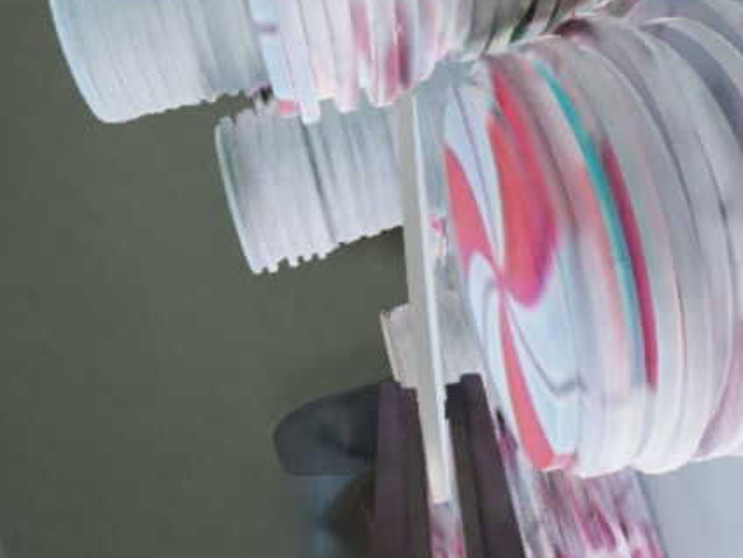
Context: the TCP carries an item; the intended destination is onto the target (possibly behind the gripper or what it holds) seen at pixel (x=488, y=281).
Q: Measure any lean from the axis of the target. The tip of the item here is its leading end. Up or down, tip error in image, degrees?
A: Down 8.6°
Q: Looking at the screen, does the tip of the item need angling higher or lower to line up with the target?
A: Higher
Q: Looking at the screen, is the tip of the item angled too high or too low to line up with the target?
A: Too low
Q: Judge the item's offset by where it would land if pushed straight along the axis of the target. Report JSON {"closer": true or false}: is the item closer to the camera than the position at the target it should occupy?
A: {"closer": true}
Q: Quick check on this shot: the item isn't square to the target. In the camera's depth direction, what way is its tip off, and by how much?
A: Toward the camera, 7.5°
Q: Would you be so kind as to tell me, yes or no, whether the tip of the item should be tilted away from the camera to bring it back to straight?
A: Yes
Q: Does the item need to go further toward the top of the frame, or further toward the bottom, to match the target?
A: Further toward the top
